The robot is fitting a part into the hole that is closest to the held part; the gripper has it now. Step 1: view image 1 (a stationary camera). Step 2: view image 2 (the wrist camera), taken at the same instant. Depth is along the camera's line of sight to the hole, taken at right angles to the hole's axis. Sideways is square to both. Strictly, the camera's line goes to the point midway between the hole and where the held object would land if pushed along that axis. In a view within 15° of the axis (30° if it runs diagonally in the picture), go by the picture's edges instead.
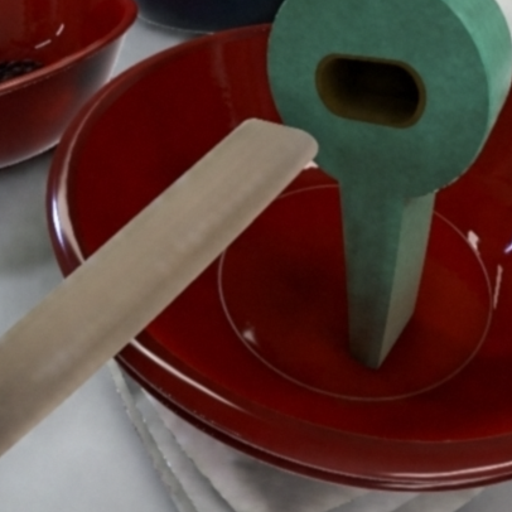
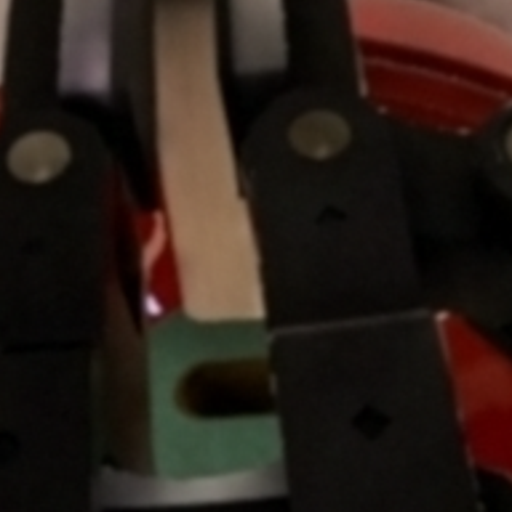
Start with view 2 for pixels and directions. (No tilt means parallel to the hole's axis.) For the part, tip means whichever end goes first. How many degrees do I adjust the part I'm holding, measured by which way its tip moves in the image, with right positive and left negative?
6°
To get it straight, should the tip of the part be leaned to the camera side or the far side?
Lean it 8° to the far side.
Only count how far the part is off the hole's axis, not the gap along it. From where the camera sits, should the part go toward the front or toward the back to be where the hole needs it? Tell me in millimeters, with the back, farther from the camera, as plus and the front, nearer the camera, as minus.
+2 mm
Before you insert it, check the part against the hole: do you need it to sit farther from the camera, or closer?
Farther
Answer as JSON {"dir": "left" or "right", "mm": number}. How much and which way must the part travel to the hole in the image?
{"dir": "left", "mm": 2}
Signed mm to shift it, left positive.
2 mm
